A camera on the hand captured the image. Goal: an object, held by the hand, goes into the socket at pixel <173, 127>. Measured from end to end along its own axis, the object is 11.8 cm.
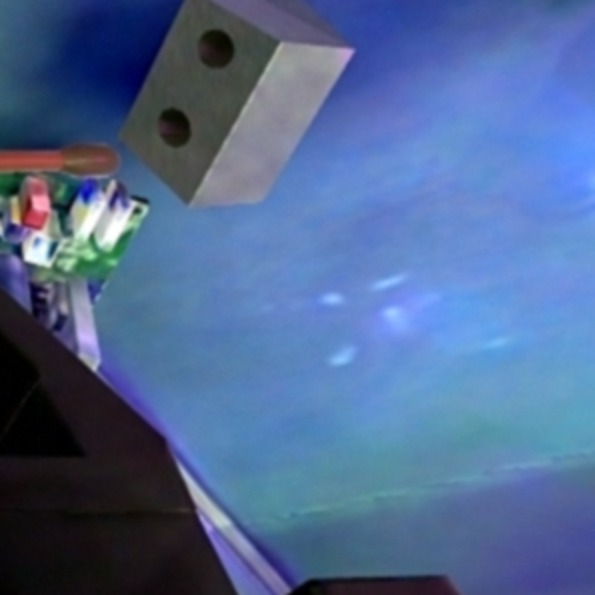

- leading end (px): (113,159)
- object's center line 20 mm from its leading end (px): (58,160)
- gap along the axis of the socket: 32.4 mm
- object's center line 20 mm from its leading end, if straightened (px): (58,161)
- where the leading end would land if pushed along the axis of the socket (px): (191,157)
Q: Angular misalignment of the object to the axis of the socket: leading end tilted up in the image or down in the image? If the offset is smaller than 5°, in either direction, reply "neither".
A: neither
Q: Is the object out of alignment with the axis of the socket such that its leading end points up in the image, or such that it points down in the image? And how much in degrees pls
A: 0°
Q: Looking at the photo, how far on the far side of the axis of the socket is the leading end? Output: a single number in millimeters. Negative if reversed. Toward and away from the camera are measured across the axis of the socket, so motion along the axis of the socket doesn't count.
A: -4.8
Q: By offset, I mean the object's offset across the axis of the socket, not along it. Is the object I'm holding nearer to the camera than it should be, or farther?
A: It's nearer than it should be.
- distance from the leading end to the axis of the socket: 10.1 mm
